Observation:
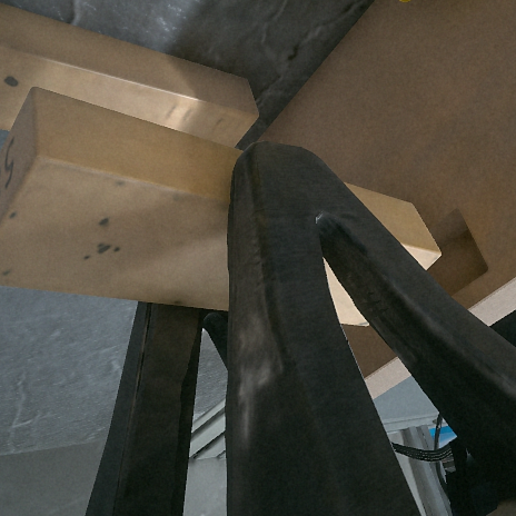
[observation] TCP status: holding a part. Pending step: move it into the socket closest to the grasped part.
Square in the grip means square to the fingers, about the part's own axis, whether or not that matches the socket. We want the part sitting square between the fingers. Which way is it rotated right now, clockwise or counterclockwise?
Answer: Right now it's rotated counterclockwise, by 10°.
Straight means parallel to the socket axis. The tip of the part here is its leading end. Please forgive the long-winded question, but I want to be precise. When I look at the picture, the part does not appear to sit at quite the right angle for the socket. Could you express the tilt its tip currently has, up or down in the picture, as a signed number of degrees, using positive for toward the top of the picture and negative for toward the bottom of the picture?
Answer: -5°
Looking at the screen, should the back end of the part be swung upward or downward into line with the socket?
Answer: downward
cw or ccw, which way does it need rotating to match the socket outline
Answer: cw
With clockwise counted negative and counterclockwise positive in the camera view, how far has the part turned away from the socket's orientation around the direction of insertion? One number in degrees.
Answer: +9°
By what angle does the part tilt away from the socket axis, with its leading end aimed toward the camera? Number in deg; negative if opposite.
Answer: 0
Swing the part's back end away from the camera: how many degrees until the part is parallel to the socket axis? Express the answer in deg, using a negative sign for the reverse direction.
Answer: 0
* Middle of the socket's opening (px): (432, 268)
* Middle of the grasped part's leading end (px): (390, 265)
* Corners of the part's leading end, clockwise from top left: (413, 201), (443, 254), (368, 328), (345, 274)
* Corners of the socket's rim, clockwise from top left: (383, 266), (458, 206), (489, 270), (407, 327)
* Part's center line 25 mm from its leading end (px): (297, 245)
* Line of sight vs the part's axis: 44°
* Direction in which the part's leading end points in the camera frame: [0.73, 0.22, 0.64]
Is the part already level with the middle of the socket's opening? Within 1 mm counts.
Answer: No
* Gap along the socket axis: 13.7 mm
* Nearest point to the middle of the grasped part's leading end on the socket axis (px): (389, 264)
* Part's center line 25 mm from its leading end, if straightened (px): (296, 257)
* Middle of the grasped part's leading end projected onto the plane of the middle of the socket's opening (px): (433, 268)
